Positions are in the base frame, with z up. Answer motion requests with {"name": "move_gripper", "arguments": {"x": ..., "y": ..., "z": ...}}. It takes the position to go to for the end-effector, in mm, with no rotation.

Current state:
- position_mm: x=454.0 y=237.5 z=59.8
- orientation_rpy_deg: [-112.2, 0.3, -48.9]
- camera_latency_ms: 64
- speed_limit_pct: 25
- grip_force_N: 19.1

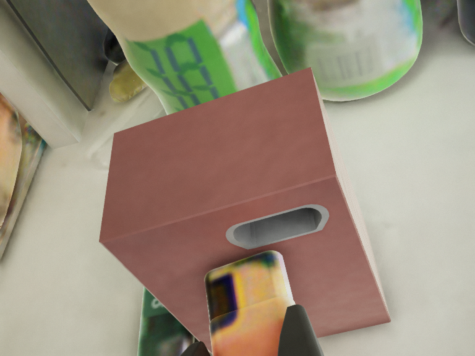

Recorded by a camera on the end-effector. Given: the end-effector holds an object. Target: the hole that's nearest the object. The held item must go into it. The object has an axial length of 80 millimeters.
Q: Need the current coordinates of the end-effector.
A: x=454.0 y=237.5 z=59.8
